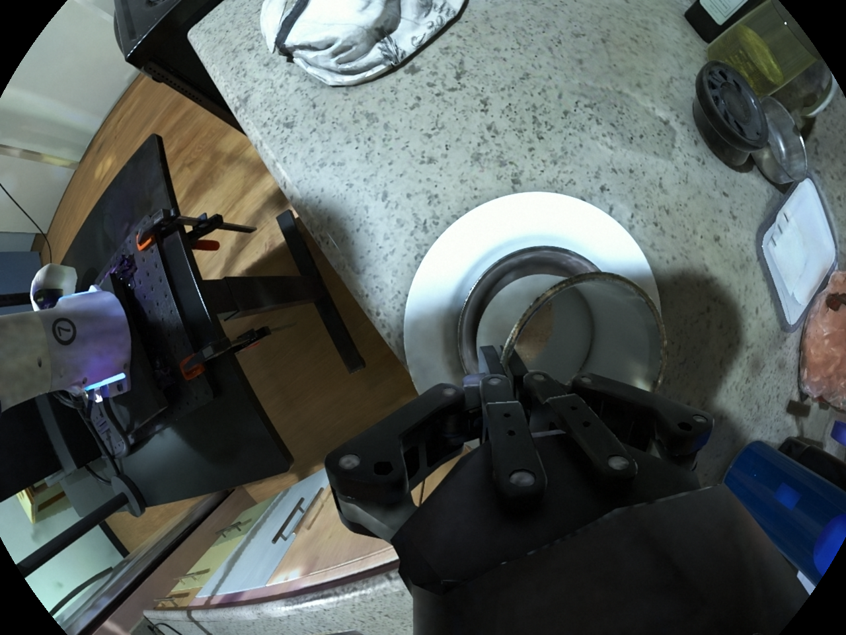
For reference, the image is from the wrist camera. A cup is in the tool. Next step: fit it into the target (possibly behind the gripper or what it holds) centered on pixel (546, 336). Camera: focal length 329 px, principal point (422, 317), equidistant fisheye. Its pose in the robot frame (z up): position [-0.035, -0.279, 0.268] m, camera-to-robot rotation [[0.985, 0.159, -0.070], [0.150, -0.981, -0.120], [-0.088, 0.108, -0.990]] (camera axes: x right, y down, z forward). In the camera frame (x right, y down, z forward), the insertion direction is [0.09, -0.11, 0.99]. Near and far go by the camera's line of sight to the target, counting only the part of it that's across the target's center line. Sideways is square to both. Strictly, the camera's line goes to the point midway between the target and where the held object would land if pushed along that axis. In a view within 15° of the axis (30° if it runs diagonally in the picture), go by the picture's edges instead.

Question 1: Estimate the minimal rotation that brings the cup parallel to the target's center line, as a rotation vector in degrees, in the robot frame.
[-2, -7, 0]
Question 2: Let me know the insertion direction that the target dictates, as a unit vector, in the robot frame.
[0.00, 0.00, -1.00]
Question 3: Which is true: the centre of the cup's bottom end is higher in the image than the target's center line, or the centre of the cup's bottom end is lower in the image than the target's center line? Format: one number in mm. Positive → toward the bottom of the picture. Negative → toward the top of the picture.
4.9
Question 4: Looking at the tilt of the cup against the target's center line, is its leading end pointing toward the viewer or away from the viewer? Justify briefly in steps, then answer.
If it were straight, the cup would be seen about 18° from end-on
It's seen about 25° from end-on
Its tail end leans 25 - 18 = 7° away from the viewer, so its leading end points toward the viewer
Answer: toward
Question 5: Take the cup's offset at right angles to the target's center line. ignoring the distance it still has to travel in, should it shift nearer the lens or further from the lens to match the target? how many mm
further from the lens, 7.2 mm
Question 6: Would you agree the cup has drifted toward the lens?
Yes
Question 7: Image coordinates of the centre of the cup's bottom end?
(538, 339)
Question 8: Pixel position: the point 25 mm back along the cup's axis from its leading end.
(552, 348)
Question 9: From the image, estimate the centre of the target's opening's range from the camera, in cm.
24.9 cm
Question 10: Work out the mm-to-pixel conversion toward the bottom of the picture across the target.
1.3
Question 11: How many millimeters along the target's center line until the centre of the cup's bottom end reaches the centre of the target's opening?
9.6 mm
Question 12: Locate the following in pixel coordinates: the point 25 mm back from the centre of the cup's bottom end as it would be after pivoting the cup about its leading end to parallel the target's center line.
(548, 346)
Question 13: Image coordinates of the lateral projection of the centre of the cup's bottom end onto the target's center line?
(550, 338)
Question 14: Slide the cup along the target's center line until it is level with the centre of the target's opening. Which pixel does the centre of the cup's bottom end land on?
(535, 337)
